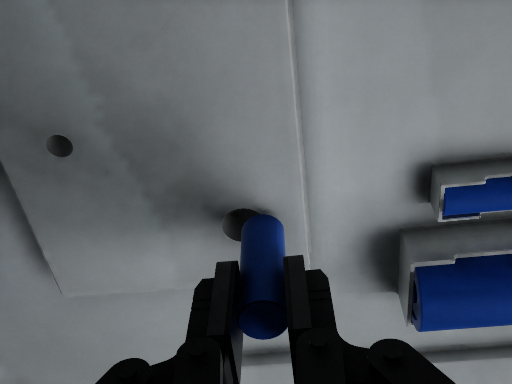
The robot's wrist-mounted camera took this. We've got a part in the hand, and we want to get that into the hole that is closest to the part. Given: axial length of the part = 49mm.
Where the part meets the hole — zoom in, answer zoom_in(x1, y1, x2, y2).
zoom_in(160, 144, 400, 384)
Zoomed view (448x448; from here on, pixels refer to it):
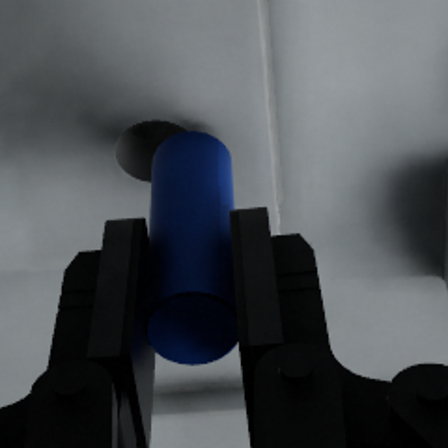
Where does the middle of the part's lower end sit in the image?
(192, 163)
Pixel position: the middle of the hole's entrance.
(156, 152)
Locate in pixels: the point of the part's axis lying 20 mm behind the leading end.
(192, 223)
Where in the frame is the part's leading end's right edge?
(231, 163)
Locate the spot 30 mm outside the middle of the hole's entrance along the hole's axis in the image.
(154, 260)
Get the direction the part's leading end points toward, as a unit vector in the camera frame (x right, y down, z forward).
[0.01, -0.51, 0.86]
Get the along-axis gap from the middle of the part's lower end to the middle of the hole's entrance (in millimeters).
3.4
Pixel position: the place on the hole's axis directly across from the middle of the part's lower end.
(156, 163)
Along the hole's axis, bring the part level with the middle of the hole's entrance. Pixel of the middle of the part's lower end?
(191, 152)
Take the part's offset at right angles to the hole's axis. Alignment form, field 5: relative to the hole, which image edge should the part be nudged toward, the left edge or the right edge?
Left edge
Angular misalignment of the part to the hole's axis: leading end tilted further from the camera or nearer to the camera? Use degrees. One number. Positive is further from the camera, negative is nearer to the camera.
8
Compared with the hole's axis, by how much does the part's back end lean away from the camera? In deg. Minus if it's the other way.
-8
